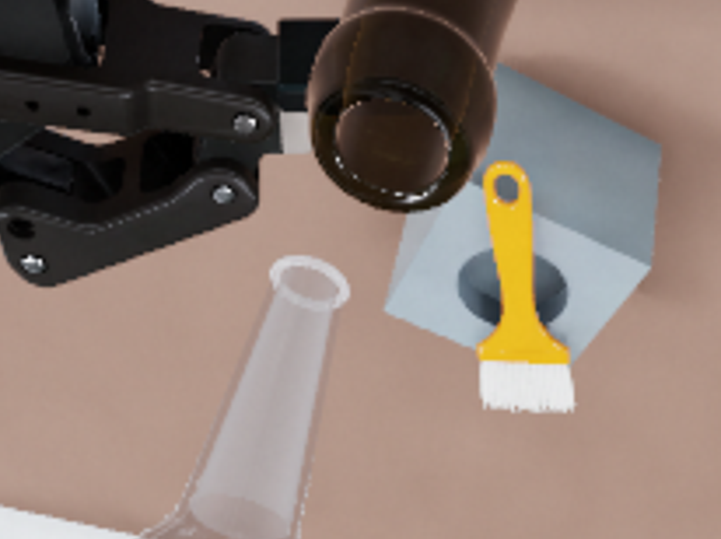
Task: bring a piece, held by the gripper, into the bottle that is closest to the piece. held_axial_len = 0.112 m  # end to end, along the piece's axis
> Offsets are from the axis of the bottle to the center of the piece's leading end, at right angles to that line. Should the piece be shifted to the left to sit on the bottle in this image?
No
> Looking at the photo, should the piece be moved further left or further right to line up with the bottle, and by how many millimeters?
Further right, 7 mm
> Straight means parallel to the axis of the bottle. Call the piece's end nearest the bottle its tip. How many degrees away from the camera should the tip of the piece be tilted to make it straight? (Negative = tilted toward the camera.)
7°
